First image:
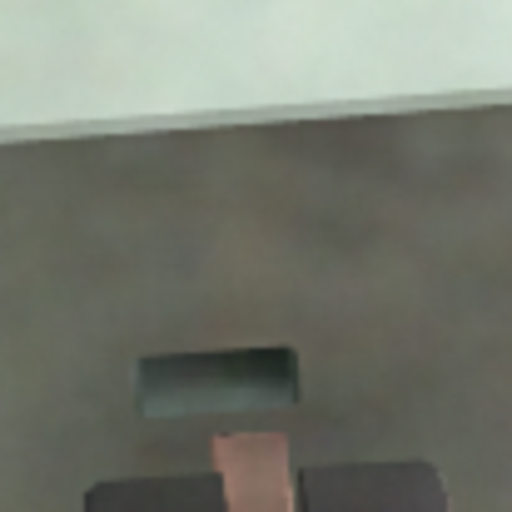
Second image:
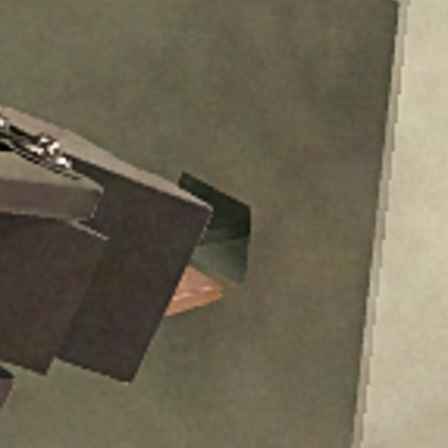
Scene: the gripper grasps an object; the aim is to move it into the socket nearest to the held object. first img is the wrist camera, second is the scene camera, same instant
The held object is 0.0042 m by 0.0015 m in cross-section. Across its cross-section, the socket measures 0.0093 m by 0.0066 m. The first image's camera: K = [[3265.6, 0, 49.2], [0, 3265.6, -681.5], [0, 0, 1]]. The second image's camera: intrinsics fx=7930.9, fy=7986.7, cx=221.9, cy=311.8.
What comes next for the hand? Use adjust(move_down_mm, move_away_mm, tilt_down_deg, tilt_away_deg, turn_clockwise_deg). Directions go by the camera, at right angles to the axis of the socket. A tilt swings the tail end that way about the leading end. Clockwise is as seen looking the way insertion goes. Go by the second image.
adjust(-4.1, -0.3, -5, -3, -2)
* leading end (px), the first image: (247, 437)
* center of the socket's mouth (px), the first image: (215, 382)
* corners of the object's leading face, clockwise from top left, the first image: (210, 434), (285, 430), (285, 441), (210, 445)
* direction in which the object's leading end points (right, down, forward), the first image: [-0.04, -0.74, 0.67]
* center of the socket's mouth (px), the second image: (212, 228)
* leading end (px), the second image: (205, 282)
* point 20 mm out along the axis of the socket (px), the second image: (8, 265)
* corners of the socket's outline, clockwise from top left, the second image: (179, 169), (252, 207), (244, 286), (172, 248)
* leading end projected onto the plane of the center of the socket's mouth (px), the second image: (219, 280)
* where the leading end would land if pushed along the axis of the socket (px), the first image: (245, 415)
